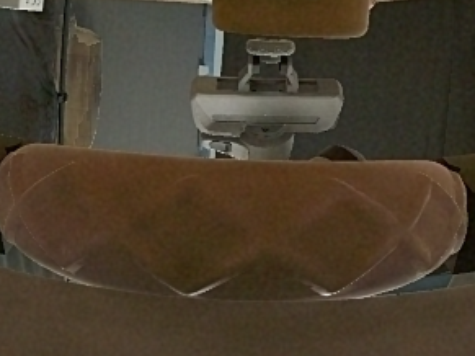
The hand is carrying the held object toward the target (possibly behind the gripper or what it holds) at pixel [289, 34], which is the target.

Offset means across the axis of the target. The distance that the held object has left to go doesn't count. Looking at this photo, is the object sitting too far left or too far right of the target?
It's sitting too far left.
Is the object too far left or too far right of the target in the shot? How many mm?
Left, 8 mm
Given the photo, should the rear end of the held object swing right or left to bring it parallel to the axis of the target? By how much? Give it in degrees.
1° left
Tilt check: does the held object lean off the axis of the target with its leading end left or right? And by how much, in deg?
1° left
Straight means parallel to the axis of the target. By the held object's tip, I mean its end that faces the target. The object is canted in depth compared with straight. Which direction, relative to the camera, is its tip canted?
Away from the camera
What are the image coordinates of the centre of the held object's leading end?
(231, 164)
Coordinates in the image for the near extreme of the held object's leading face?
(212, 156)
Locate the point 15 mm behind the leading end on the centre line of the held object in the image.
(228, 249)
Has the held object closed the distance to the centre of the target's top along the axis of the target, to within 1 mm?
no
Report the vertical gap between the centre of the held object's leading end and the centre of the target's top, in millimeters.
23
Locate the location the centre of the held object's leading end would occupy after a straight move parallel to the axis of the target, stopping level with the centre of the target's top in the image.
(238, 31)
